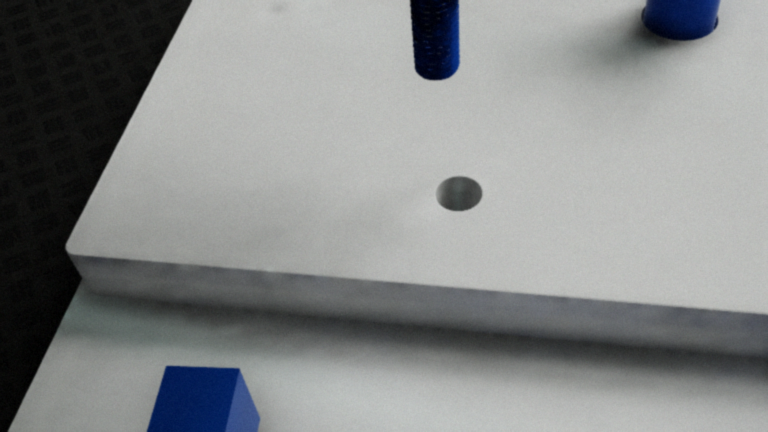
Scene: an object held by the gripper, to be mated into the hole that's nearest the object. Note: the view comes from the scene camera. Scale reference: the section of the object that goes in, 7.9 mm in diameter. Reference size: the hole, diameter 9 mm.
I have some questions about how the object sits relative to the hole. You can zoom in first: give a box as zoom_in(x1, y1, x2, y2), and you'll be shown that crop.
zoom_in(270, 0, 610, 340)
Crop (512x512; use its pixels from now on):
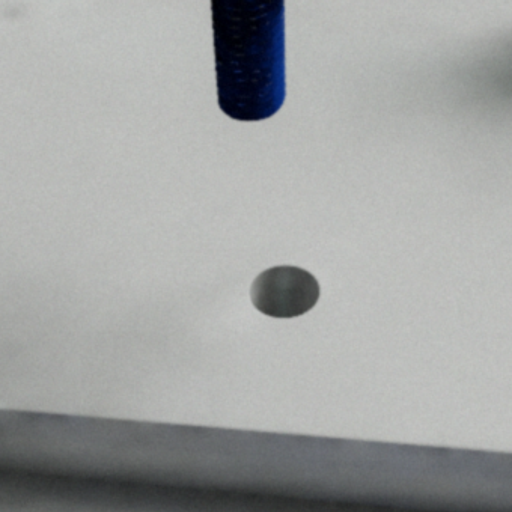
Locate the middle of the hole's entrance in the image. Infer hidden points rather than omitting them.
(284, 290)
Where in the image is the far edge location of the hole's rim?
(282, 265)
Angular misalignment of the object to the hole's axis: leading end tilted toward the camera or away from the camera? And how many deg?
away, 5°
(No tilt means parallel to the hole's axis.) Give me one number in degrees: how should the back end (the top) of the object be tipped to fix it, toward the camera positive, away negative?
-5°
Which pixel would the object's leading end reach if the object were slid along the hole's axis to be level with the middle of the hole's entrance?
(259, 258)
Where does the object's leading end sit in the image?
(251, 100)
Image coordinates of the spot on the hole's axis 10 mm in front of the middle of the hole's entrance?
(282, 236)
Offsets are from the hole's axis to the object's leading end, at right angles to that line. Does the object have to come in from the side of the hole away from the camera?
Yes
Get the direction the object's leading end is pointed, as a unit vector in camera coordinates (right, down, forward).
[0.08, 0.58, 0.81]
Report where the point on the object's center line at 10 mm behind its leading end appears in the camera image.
(248, 35)
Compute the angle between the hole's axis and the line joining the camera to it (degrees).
42°
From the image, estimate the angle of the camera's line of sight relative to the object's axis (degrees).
45°
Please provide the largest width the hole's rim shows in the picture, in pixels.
69 px
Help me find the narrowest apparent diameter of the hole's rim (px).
51 px
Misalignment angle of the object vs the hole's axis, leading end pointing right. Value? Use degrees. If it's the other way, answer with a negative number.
0
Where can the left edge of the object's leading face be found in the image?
(217, 101)
